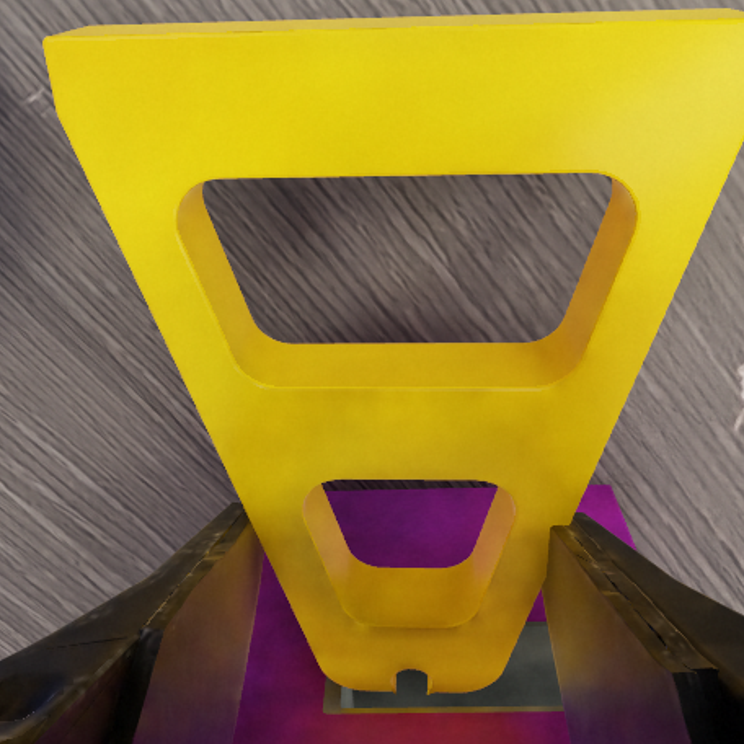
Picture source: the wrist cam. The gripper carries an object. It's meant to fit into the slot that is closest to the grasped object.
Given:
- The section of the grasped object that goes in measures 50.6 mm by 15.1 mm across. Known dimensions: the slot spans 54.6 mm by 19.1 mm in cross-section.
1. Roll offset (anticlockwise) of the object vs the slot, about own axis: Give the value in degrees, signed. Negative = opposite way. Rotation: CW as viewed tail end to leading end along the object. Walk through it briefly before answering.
Across its leading end, its midline runs from (347, 660) to (476, 662)
Matched to the slot, that would run from (347, 661) to (476, 661)
So it's rolled about 1° clockwise
Answer: -1

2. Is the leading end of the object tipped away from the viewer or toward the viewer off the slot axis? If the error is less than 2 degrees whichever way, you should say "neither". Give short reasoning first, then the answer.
If it were straight, the object would be seen about 40° from end-on
It's seen about 39° from end-on
Its tail end leans 40 - 39 = 1° toward the viewer, so its leading end points away from the viewer
Answer: neither

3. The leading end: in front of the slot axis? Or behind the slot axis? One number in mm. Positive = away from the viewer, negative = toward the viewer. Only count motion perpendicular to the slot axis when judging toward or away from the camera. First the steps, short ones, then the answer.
Leading end at (411, 661), slot at (475, 664)
Gap along the axis ≈ 1.8 mm
Pushed straight in, it lands at (412, 667)
Its miss has a component of 4.5 px toward the viewer
Scale that way ≈ 4.17 px/mm
Offset = 4.5 / 4.17 = 1.1 mm
Answer: -1.1

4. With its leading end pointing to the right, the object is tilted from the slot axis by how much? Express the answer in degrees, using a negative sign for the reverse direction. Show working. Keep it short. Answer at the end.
Leading end at (411, 661)
50 mm back along its center line: (408, 463)
If it were straight, that would be at (403, 459)
The difference has a component of 5.0 px to the right
At about 5.6 px/mm, that's 5.0 / 5.6 = 0.9 mm
Its tail end leans asin(0.9 / 50) = 1° that way, so its leading end points to the left
Answer: -1
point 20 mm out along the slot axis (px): (475, 590)
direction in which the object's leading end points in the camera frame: [0.03, 0.91, 0.41]
